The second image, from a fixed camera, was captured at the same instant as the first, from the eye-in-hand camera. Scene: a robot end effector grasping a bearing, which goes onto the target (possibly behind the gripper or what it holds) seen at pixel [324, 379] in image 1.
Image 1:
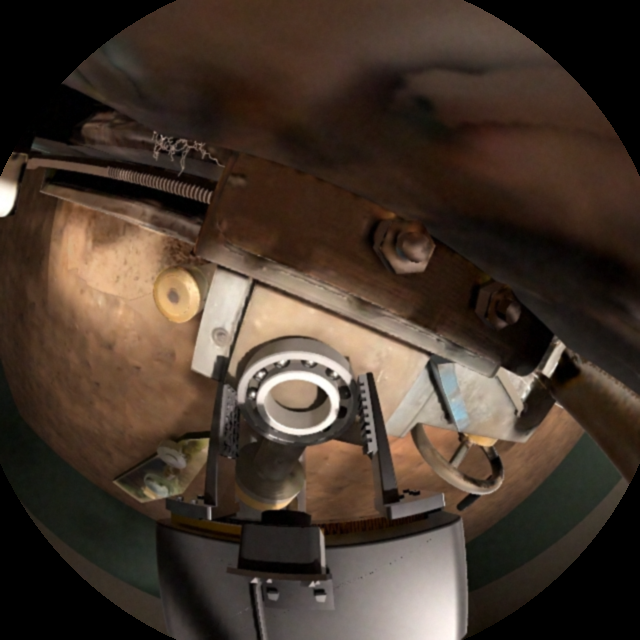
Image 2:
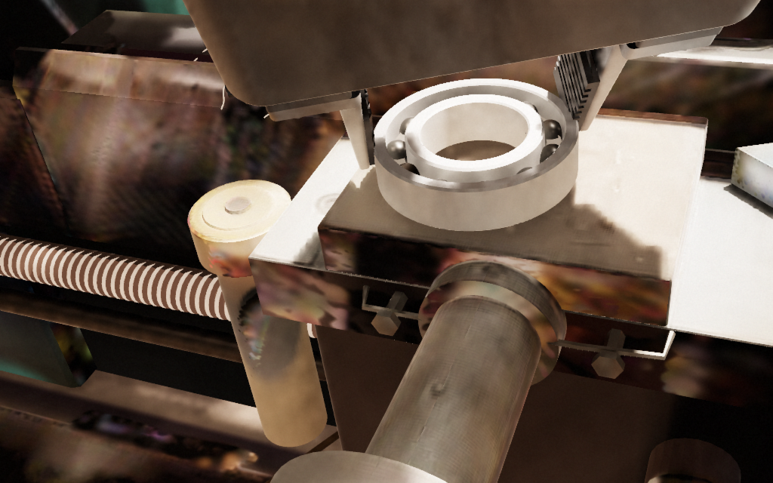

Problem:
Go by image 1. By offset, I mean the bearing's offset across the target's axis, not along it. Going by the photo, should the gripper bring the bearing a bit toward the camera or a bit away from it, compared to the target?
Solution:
A bit toward the camera, 4.0 mm.
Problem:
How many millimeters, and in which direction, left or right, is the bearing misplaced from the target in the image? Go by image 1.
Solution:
15.7 mm, left
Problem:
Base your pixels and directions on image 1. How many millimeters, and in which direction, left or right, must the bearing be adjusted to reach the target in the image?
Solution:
15.7 mm, right
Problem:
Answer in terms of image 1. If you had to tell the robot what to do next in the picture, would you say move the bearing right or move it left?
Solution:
I'd say move it right.
